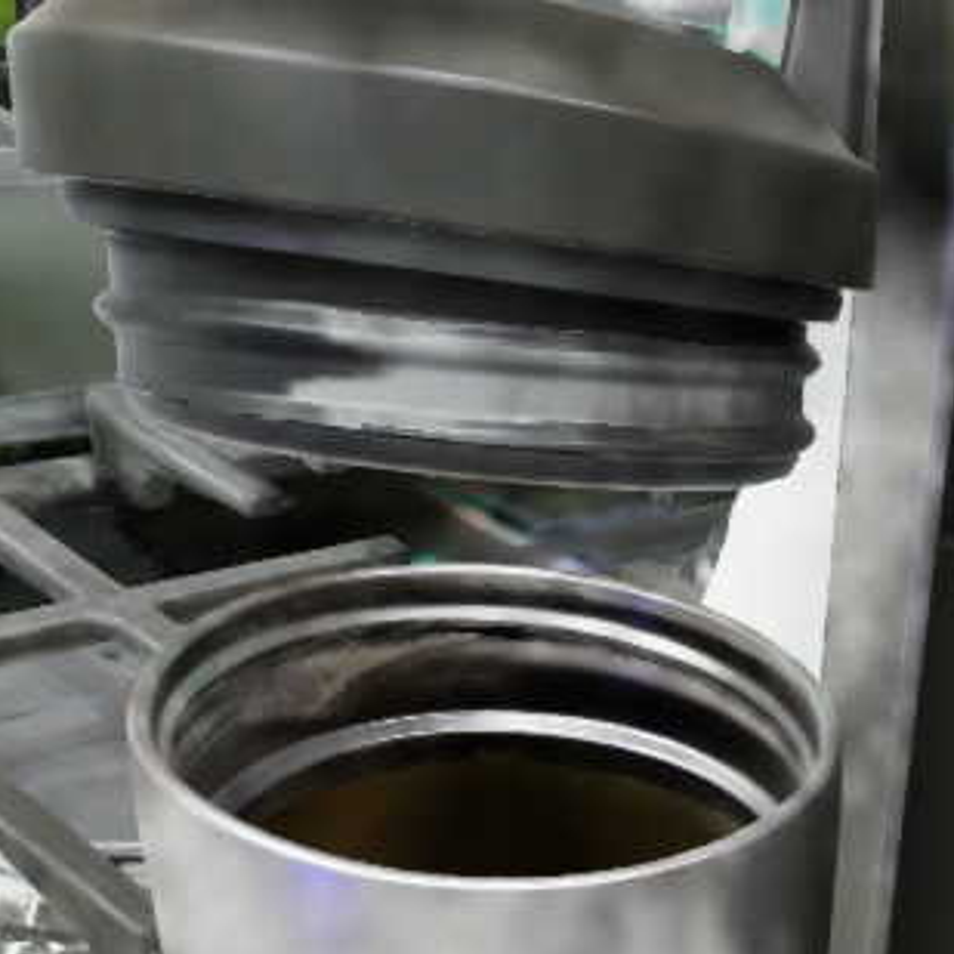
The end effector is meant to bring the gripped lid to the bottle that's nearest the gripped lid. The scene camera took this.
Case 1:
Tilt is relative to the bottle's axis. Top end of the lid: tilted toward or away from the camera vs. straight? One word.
away

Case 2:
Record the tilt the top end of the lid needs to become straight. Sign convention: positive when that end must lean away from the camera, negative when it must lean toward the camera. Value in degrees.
-14°

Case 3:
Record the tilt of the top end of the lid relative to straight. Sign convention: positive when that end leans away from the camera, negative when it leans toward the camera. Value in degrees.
14°

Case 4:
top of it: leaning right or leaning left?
right

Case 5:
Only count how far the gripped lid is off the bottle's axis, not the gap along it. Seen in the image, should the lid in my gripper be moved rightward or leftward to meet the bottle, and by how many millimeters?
Rightward, 0.9 mm
